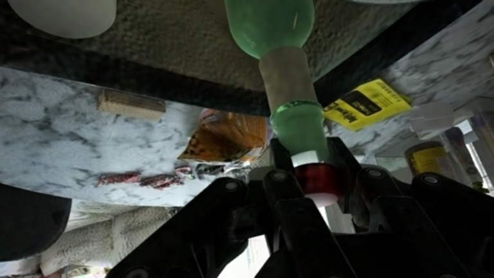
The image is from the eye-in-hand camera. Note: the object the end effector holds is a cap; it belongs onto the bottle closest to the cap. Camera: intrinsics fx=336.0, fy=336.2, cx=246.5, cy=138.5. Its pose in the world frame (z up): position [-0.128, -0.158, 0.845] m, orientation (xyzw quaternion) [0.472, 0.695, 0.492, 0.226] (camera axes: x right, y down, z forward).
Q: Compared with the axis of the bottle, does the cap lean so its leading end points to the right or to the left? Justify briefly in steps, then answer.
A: Leading end at x=310, y=173
10 mm back along its center line: x=313, y=194
If it were straight, that would be at x=315, y=194
The difference has a component of 1.7 px to the left
At about 2.26 px/mm, that's 1.7 / 2.26 = 0.8 mm
Its back end leans asin(0.8 / 10) = 5° that way, so its leading end points to the right
Answer: Right
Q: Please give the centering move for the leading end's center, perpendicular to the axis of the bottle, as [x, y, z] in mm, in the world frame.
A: [-0.3, -0.2, 0.0]
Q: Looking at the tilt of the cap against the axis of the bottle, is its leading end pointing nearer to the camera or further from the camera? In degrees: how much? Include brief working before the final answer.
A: Leading end at x=310, y=173
10 mm back along its center line: x=313, y=194
If it were straight, that would be at x=315, y=194
The difference has a component of 0.6 px nearer to the camera
At about 0.52 px/mm, that's 0.6 / 0.52 = 1.2 mm
Its back end leans asin(1.2 / 10) = 7° that way, so its leading end points further from the camera
Answer: Further, 7°
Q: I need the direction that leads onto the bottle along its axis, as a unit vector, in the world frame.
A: [0.00, 0.00, -1.00]
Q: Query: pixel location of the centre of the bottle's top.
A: x=306, y=159
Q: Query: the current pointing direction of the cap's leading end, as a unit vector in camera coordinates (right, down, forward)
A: [-0.05, -0.87, 0.50]
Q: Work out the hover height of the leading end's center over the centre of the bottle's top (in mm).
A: 6.8 mm
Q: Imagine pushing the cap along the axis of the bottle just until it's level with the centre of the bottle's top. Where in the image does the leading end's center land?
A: x=306, y=159
